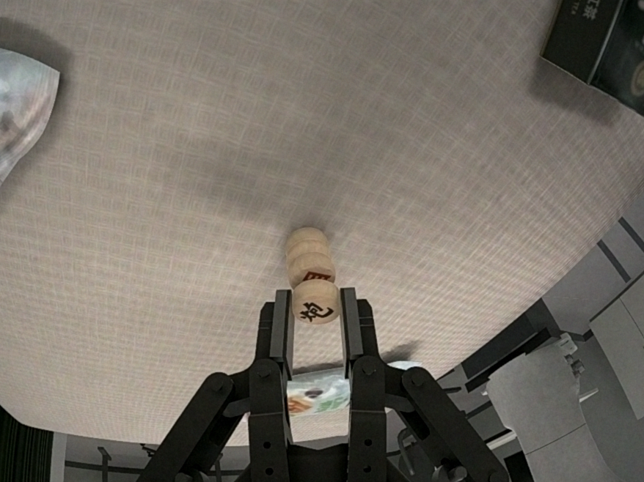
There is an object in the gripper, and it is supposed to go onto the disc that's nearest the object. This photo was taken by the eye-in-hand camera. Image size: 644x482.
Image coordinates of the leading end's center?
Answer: (316, 294)
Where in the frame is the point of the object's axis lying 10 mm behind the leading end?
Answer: (316, 310)
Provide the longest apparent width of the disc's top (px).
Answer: 46 px
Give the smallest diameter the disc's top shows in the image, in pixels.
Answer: 28 px
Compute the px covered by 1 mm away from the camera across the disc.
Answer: 1.2
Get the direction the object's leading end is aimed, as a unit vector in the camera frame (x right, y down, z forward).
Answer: [-0.05, -0.73, 0.69]
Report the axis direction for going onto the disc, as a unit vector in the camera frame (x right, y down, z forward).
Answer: [-0.21, -0.76, 0.62]
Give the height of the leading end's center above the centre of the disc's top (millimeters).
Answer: 7.4 mm
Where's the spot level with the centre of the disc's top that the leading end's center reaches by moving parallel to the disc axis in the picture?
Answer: (313, 282)
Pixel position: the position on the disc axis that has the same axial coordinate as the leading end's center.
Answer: (316, 293)
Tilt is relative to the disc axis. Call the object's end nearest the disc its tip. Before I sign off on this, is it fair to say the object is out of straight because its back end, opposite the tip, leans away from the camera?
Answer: No
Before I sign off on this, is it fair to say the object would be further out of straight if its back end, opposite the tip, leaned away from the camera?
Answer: No
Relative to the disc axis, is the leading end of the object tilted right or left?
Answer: Right
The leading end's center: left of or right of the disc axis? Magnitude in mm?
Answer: Right, 0.2 mm
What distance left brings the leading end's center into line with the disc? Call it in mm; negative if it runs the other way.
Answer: 0.2
